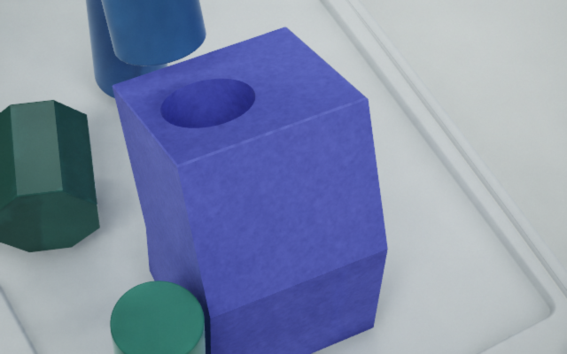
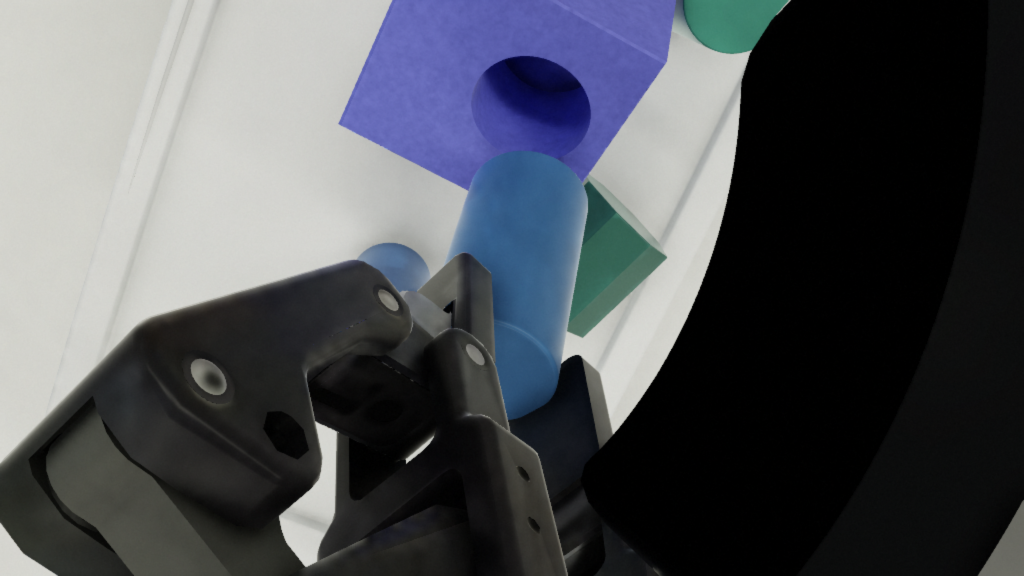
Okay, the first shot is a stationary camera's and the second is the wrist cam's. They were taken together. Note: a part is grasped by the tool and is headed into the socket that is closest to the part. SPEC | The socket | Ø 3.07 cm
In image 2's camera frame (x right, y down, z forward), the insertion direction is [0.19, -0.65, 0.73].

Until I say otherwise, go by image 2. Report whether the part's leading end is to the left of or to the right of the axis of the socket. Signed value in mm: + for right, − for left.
6.2

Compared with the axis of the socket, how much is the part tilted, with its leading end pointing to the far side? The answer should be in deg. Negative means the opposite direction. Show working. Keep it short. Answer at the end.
If it were straight, the part would be seen about 38° from end-on
It's seen about 37° from end-on
Its back end leans 38 - 37 = 1° to the near side, so its leading end points to the far side
Answer: 1

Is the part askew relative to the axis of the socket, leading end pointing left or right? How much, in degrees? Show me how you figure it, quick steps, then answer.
Leading end at [528, 199]
30 mm back along its center line: [508, 278]
If it were straight, that would be at [505, 278]
The difference has a component of 3.0 px right
At about 4.47 px/mm, that's 3.0 / 4.47 = 0.7 mm
Its back end leans asin(0.7 / 30) = 1° that way, so its leading end points left
Answer: Left, 1 degree

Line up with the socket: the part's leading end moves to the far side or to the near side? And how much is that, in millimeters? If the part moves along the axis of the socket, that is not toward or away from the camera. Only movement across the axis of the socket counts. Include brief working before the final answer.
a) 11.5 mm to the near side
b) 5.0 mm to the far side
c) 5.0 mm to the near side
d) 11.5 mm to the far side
Image 2: leading end at [528, 199], socket at [530, 110]
Image 1: leading end at [160, 42], socket at [207, 102]
Let g be the gap along the axis, d the offset away from image 2's camera, and s the offset to the right in image 2
s ≈ 6.2 mm
In image 2 it looks 20.6 mm out along the axis: 0.54 g + 0.84 d - 0.02 s = 20.6
In image 1 it looks 21.3 mm out along the axis: 0.87 g + 0.43 d - 0.23 s = 21.3
Solving: g = 20.4 mm, d = 11.5 mm
Answer: a
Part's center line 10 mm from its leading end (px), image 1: [154, 15]
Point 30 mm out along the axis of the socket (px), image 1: [191, 18]
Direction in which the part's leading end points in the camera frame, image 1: [0.15, 0.82, 0.56]
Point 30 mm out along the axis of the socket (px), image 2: [508, 178]
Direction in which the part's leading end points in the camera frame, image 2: [0.16, -0.65, 0.74]
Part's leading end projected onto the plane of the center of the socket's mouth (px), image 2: [542, 154]
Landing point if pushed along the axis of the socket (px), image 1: [172, 98]

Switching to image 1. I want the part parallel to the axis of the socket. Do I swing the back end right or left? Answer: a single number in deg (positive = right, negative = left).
1

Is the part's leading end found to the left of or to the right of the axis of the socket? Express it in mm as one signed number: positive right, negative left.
-10.9

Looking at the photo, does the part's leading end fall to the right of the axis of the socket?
No
